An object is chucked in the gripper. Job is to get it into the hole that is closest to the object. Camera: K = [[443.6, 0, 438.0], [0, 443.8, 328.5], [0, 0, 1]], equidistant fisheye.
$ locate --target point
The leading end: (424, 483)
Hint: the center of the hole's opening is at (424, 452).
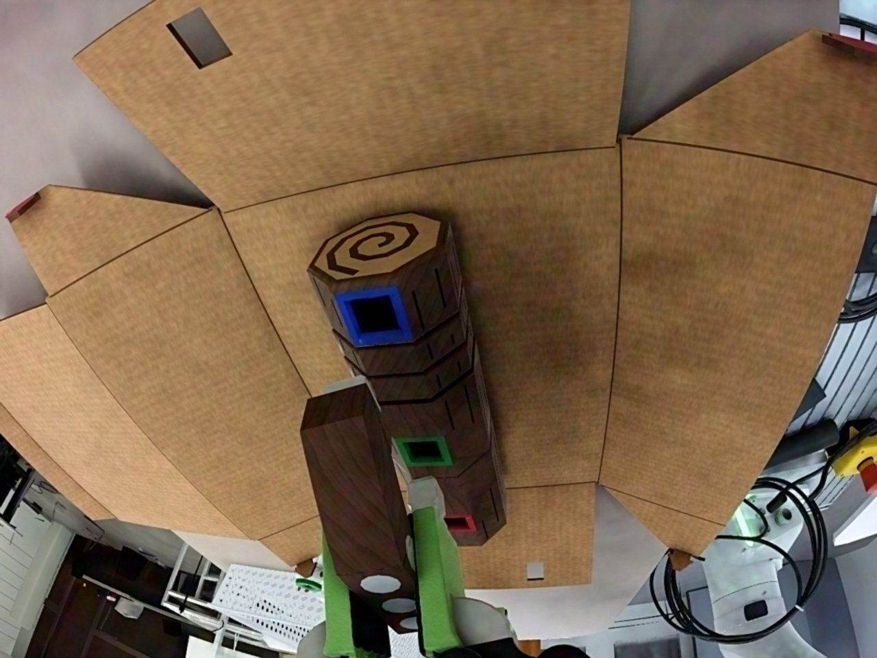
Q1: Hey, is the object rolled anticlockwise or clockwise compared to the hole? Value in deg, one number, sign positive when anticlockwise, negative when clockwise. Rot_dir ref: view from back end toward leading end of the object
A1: 5
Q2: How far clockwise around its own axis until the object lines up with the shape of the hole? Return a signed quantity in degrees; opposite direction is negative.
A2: 5
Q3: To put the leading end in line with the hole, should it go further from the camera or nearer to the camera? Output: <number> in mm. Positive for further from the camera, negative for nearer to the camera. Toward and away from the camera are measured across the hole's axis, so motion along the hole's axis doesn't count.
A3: -3.4
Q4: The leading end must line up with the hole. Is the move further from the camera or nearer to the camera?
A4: Nearer
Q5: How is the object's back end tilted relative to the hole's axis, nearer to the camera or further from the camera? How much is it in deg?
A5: Nearer, 11°
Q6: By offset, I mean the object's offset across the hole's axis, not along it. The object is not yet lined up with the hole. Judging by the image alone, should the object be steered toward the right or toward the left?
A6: Toward the left
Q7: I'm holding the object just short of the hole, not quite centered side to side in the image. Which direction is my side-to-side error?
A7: Rightward.
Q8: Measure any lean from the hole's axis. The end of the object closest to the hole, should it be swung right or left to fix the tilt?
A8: It should be swung right.
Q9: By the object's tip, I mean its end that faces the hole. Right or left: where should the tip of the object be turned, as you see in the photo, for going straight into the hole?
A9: right
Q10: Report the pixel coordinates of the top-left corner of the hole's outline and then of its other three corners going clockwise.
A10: (403, 443), (437, 441), (443, 460), (412, 461)
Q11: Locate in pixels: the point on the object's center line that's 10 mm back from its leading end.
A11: (426, 502)
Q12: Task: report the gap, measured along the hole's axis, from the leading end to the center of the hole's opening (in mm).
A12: 13.4 mm
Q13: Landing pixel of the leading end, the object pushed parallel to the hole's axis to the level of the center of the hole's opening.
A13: (428, 457)
